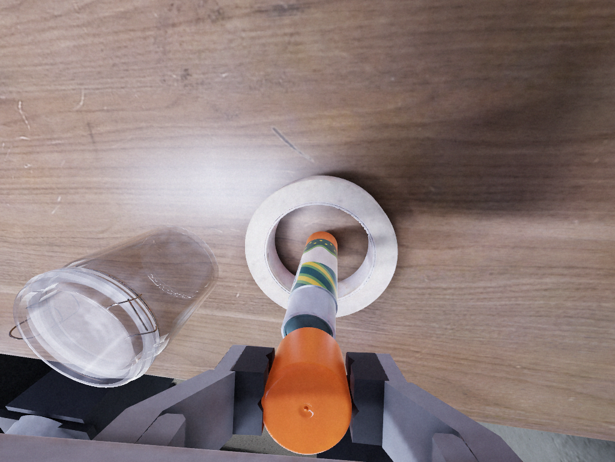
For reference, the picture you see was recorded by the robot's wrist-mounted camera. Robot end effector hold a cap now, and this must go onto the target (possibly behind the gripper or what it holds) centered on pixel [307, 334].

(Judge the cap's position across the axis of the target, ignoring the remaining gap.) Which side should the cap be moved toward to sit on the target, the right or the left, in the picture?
left

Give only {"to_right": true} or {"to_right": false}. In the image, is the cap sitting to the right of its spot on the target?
{"to_right": true}

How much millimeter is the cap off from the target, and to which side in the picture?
2.0 mm to the right

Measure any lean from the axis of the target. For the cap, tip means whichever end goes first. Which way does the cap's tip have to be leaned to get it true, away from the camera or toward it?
Toward

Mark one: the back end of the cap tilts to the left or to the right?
right
